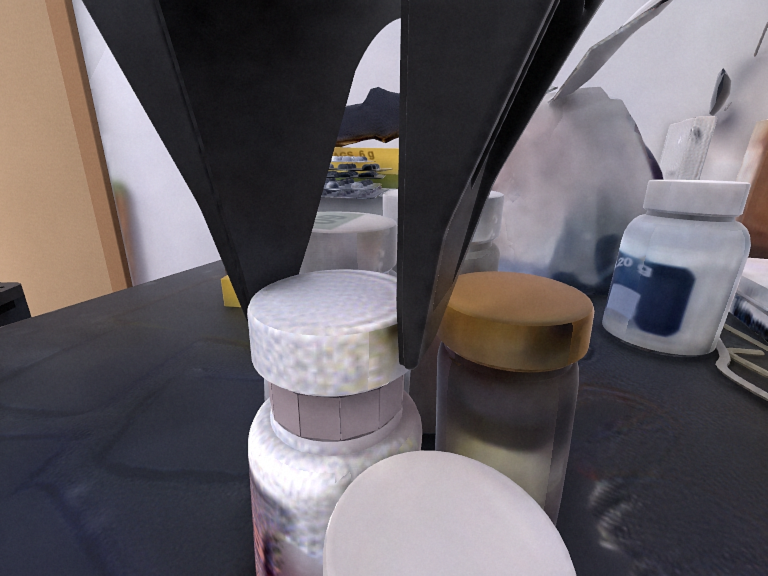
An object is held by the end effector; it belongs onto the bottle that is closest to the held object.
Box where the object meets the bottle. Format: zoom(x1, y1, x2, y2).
zoom(250, 260, 490, 500)
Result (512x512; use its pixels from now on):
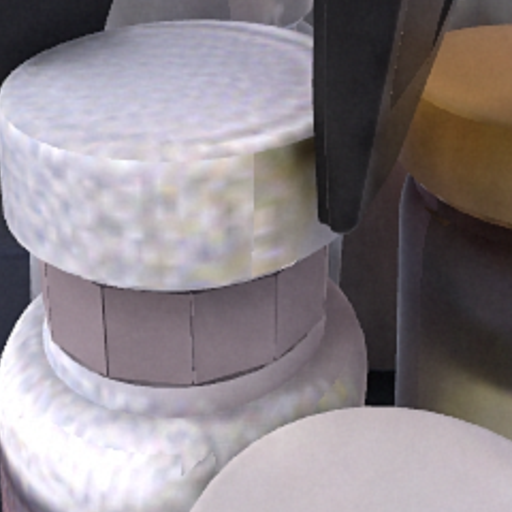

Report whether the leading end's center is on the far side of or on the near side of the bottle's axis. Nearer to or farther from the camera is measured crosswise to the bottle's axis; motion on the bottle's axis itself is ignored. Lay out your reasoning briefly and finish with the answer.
Leading end at (187, 193), bottle at (185, 207)
Gap along the axis ≈ 2.7 mm
Pushed straight on, it lands at (188, 216)
Its miss has a component of 9.3 px to the near side
Scale that way ≈ 4.67 px/mm
Offset = 9.3 / 4.67 = 2.0 mm
Final answer: Near side

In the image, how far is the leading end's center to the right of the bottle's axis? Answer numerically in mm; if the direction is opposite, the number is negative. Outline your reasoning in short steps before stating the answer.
Leading end at (187, 193), bottle at (185, 207)
Gap along the axis ≈ 2.7 mm
Pushed straight on, it lands at (188, 216)
Its miss has a component of 2.1 px right
Scale that way ≈ 9.4 px/mm
Offset = 2.1 / 9.4 = 0.2 mm
Final answer: 0.2

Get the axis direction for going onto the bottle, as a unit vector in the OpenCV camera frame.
[-0.02, 0.95, 0.32]

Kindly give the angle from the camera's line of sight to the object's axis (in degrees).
61°
